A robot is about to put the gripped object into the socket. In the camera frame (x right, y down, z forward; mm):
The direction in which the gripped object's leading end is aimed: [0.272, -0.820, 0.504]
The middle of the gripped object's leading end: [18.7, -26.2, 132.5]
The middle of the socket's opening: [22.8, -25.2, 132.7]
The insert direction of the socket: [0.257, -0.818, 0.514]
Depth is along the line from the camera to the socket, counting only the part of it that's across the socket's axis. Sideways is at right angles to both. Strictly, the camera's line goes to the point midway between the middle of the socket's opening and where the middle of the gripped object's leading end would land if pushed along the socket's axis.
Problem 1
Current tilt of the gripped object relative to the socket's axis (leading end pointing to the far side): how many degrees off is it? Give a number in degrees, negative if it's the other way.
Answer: -1
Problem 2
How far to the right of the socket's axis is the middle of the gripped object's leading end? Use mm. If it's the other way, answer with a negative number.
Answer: -4.1
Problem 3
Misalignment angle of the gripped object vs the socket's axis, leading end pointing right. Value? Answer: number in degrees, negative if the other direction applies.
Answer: 1
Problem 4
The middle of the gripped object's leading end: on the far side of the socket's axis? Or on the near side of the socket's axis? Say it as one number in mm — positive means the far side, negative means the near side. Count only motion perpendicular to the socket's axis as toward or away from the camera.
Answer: -0.5
